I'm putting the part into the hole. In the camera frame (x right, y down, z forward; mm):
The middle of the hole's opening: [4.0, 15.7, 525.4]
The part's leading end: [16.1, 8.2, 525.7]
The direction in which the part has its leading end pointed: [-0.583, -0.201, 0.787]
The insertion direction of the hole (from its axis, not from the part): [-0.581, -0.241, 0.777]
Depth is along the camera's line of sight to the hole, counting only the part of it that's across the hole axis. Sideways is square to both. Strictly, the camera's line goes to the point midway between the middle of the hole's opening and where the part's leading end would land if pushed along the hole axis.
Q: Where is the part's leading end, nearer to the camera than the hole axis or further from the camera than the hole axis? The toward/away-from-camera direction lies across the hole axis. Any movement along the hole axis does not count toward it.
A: further
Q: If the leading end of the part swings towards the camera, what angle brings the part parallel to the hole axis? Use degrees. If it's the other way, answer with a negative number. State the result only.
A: 1
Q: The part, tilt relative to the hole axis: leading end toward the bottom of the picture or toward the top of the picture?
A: down
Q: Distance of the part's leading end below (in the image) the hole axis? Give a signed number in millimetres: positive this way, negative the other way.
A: -12
